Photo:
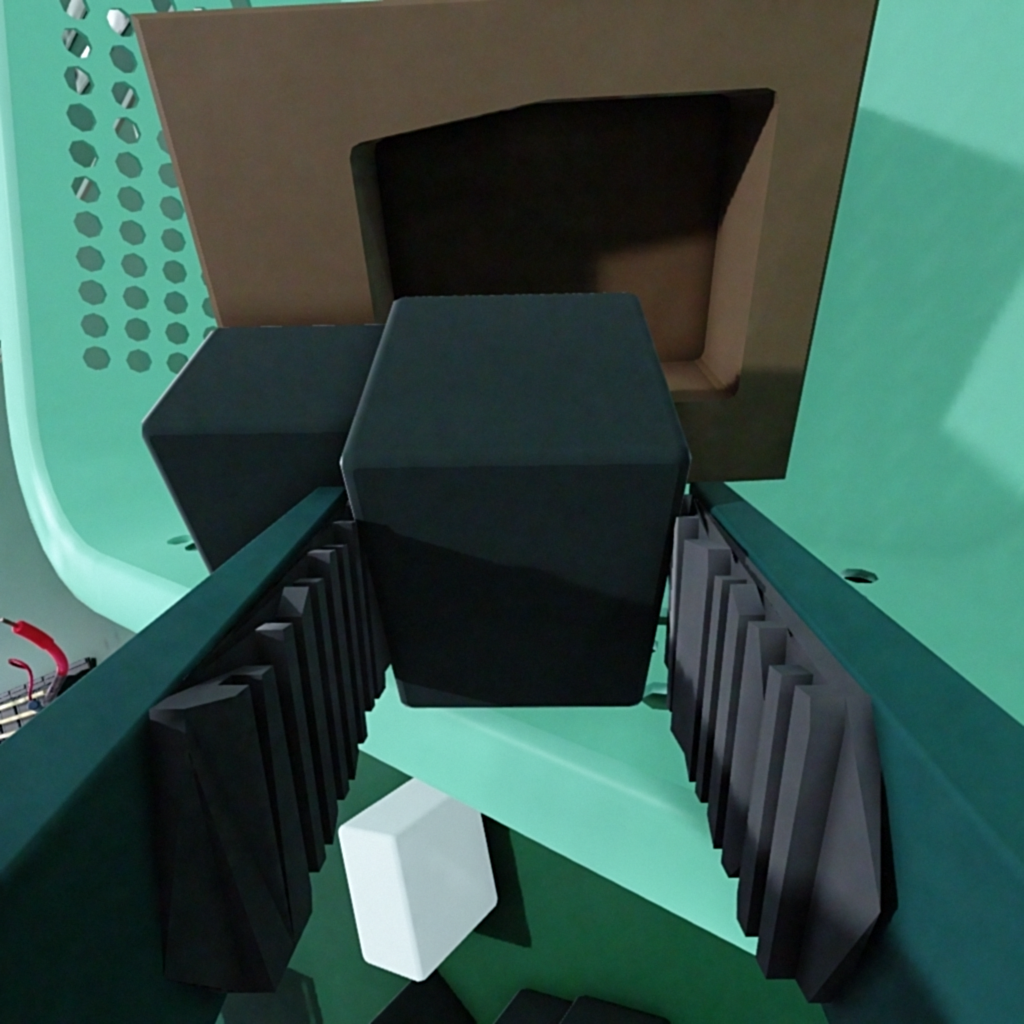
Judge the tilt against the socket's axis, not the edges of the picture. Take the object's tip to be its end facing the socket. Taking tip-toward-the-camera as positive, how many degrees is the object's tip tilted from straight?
11 degrees
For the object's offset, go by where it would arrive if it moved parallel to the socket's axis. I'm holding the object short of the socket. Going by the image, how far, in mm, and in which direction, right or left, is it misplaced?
21.0 mm, left
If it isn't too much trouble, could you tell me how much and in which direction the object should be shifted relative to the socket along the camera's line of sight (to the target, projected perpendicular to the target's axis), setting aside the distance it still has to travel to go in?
21.9 mm toward the camera
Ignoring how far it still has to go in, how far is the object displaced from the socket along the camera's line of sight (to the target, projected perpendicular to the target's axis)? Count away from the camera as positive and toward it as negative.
+21.9 mm
